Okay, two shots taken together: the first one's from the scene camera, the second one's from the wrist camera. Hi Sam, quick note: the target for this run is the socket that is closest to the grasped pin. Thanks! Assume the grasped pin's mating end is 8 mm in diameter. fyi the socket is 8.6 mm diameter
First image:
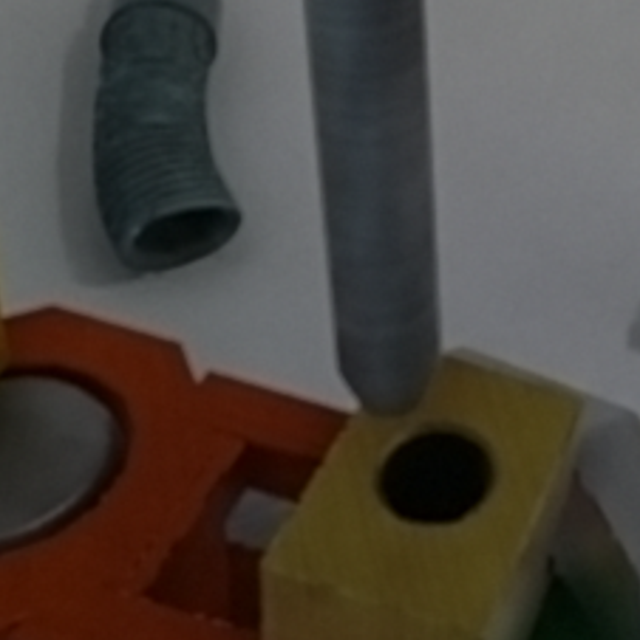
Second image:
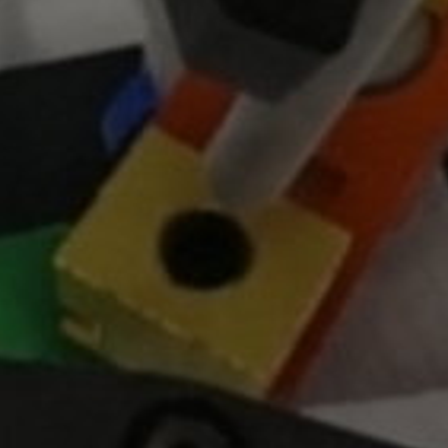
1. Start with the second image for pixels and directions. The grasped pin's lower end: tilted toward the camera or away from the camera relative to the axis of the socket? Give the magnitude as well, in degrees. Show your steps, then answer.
Lower end at (233,189)
10 mm back along its center line: (263,143)
If it were straight, that would be at (242,147)
The difference has a component of 9.6 px away from the camera
At about 9.9 px/mm, that's 9.6 / 9.9 = 1.0 mm
Its back end leans asin(1.0 / 10) = 6° that way, so its lower end points toward the camera
Final answer: Toward, 6 degrees
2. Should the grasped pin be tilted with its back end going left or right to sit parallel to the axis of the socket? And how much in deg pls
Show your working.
Lower end at (233,189)
10 mm back along its center line: (263,143)
If it were straight, that would be at (242,147)
The difference has a component of 19.5 px right
At about 11.15 px/mm, that's 19.5 / 11.15 = 1.7 mm
Its back end leans asin(1.7 / 10) = 10° that way, so its lower end points left
Final answer: Left, 10 degrees
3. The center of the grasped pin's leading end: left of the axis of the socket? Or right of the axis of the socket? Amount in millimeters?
Right, 1.4 mm
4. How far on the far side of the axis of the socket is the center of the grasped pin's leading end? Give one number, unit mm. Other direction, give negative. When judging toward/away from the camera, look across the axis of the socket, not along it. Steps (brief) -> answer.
The second image: lower end at (233,189), socket at (204,249)
The first image: lower end at (392,398), socket at (438,473)
Let g be the gap along the axis, d the offset away from the second image's camera, and s the offset to the right in the second image
s ≈ 1.4 mm
In the second image it looks 6.3 mm out along the axis: 0.35 g + 0.94 d - 0.01 s = 6.3
In the first image it looks 5.7 mm out along the axis: 0.59 g + 0.03 d + 0.81 s = 5.7
Solving: g = 7.5 mm, d = 3.9 mm
Final answer: 3.9
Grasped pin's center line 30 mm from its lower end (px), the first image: (369,63)
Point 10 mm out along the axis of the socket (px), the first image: (443,394)
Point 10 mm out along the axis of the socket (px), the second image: (212,214)
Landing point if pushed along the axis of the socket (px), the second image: (226,217)
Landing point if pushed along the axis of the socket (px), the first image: (390,457)
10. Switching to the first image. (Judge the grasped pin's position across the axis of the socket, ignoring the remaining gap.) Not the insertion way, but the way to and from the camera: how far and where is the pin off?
1.7 mm too far from the camera
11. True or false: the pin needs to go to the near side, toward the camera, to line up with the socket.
True
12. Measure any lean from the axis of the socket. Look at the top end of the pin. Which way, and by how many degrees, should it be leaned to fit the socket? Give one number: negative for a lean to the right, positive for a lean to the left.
-5°
